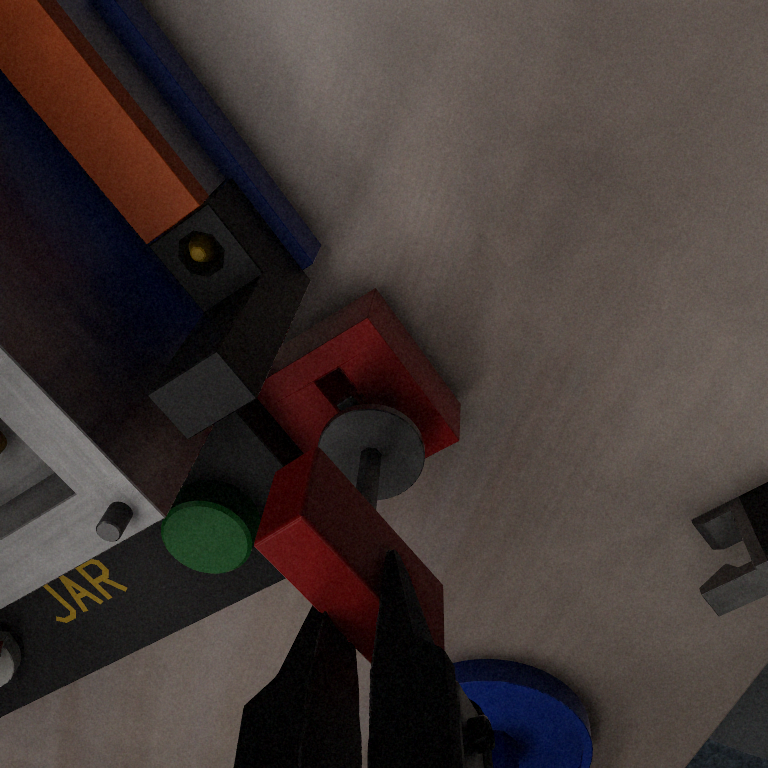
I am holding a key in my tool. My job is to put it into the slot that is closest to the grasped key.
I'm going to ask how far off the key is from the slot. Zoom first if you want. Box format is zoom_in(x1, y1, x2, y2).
zoom_in(220, 280, 620, 680)
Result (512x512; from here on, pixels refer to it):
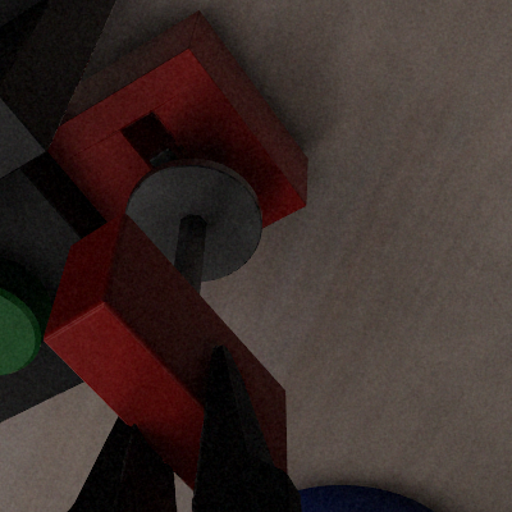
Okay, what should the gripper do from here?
Swing the key's tail end 2.3 degrees left and 2.6 degrees to the far side, pivoting on its leading end. Roll it 2.2 degrees clockwise, as seen from its tail end. Shift the key 4.8 mm left. Then push it straight in.
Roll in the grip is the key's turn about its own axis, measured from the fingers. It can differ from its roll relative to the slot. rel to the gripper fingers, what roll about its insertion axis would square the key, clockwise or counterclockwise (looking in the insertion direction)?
clockwise
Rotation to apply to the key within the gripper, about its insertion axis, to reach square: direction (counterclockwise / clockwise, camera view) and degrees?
clockwise, 12.8°
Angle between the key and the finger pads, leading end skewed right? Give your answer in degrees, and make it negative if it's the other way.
-0.1
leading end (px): (197, 186)
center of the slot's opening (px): (176, 170)
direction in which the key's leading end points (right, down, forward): [0.05, -0.46, 0.89]
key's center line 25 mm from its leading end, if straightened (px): (182, 259)
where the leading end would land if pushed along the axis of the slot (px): (199, 176)
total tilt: 3.5 degrees
